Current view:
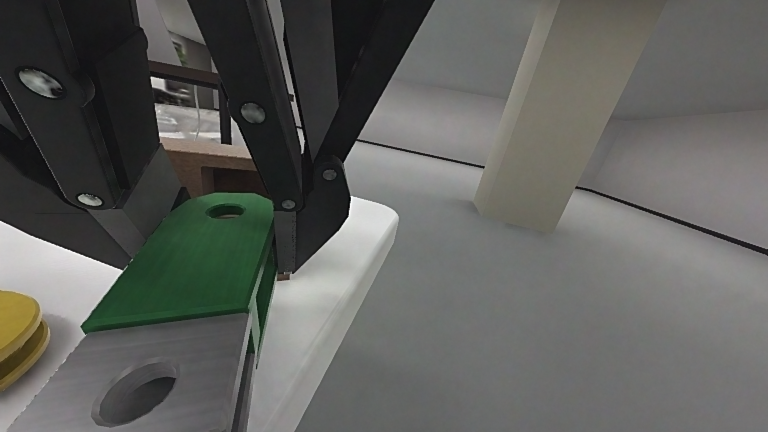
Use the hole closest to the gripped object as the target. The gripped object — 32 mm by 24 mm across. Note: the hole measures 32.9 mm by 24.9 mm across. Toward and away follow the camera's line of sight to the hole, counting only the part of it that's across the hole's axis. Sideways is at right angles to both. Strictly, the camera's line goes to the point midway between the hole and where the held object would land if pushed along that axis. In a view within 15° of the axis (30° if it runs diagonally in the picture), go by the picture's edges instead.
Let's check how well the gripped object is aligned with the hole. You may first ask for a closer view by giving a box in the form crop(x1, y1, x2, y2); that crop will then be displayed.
crop(20, 12, 440, 432)
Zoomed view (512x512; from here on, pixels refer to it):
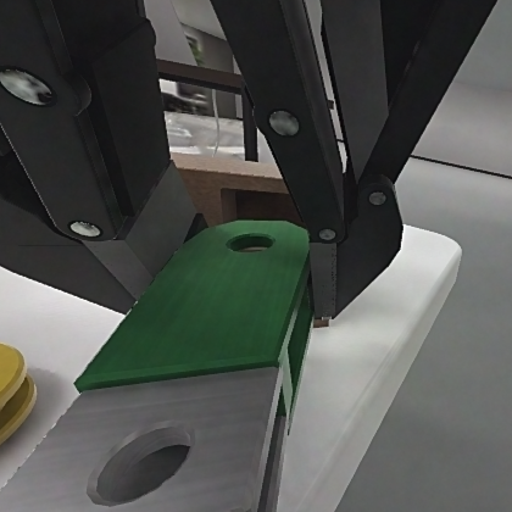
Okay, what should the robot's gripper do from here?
Swing the gripped object's rear end 3° to the right and 6° nearer to the camera, pivoting on its leading end. Turn it 4° clockwise, as seen from its rear end. Move the gripped object 1.5 mm to the left and 2.2 mm nearer to the camera. Then guide it straight in.
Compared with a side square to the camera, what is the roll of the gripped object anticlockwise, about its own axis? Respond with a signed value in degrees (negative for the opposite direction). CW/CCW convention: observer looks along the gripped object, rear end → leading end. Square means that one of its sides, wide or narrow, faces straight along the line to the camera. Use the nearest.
23
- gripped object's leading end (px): (268, 251)
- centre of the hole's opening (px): (272, 221)
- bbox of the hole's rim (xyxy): [219, 187, 316, 250]
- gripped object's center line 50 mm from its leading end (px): (218, 372)
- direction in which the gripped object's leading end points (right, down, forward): [-0.30, -0.48, 0.83]
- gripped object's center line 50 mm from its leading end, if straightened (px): (240, 352)
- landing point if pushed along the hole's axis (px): (274, 227)
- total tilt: 7°
